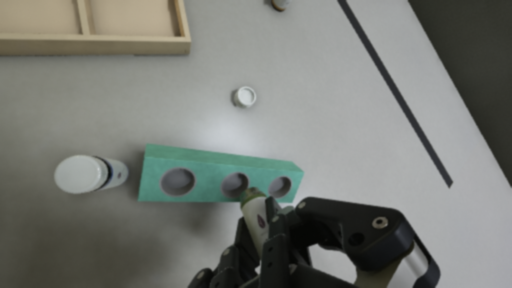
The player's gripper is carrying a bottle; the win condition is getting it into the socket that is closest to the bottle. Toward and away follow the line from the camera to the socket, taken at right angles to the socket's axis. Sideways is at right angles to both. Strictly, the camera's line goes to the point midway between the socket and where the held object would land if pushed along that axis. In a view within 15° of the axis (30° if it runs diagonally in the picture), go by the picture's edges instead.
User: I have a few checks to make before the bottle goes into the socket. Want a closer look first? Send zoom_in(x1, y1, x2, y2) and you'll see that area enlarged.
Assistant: zoom_in(210, 150, 320, 260)
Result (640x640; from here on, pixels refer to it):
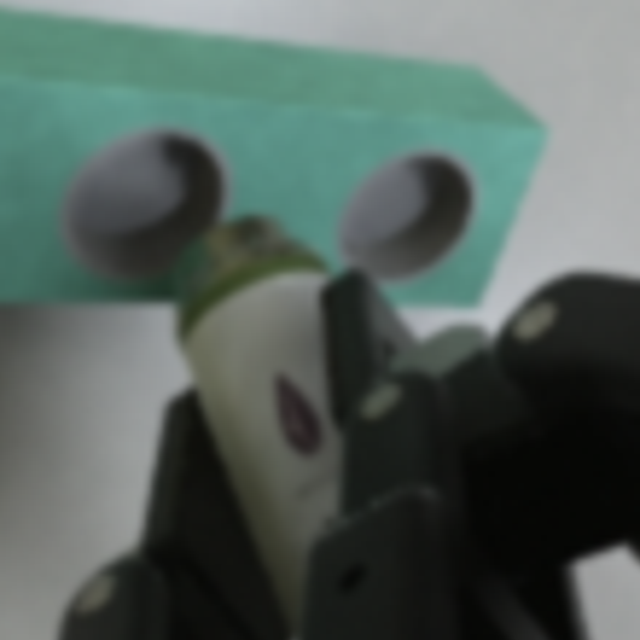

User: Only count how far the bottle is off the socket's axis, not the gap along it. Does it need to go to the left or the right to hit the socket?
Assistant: left

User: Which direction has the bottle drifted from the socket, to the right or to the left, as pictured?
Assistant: It has drifted to the right.

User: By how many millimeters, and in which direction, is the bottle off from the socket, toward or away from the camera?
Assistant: 6.5 mm away from the camera

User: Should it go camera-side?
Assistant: Yes.

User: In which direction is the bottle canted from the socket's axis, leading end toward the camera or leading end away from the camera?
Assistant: toward

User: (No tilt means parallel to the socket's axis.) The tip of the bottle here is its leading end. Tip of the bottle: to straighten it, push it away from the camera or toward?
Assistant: Away

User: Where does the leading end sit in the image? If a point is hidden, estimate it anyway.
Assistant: (231, 255)

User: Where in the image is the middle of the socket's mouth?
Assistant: (148, 205)

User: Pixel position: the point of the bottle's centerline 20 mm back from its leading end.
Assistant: (284, 371)

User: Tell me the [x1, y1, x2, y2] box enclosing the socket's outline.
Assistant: [69, 135, 223, 273]

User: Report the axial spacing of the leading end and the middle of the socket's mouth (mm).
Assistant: 12.2 mm

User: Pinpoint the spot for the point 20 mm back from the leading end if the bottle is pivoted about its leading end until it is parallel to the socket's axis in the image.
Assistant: (284, 341)

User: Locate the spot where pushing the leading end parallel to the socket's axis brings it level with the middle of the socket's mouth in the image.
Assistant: (204, 209)
